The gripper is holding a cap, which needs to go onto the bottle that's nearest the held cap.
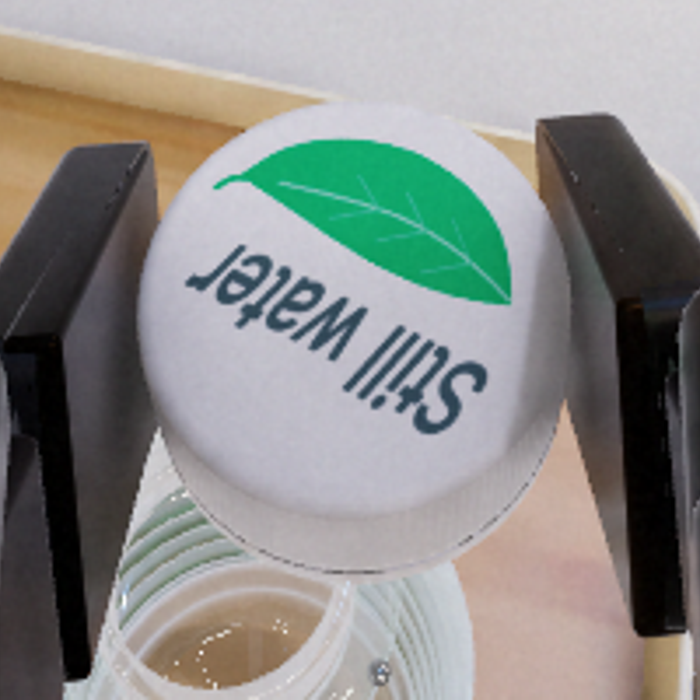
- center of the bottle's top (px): [220, 550]
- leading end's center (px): [360, 362]
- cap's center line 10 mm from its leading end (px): [356, 313]
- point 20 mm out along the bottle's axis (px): [211, 494]
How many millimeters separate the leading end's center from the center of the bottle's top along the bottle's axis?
Can't tell exactly when looking along the axis: about 22 to 37 mm. A side view would settle it.
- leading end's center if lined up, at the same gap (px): [208, 476]
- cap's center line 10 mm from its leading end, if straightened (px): [366, 318]
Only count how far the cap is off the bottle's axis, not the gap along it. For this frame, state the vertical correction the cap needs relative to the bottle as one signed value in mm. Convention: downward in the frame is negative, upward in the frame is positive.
-9 mm
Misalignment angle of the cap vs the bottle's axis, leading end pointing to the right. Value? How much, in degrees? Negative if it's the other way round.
4
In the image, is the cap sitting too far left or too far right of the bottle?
Right
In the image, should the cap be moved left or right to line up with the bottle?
Left
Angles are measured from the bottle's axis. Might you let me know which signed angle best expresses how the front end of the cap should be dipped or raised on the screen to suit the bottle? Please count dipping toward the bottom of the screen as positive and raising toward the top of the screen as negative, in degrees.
-2°
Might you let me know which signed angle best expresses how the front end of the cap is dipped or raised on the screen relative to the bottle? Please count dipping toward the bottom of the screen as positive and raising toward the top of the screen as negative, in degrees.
+2°
